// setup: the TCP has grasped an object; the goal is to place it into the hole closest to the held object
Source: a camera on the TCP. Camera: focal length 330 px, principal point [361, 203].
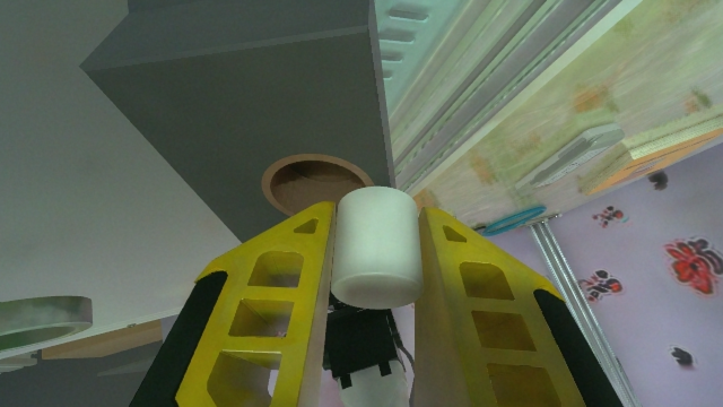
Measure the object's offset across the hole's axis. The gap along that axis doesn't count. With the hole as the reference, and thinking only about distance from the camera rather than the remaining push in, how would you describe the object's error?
Further from the camera than the target

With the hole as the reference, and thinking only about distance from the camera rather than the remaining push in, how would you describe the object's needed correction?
Closer to the camera

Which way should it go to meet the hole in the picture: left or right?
Left

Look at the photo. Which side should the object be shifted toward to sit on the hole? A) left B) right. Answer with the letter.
A

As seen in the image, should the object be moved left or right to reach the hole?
Left
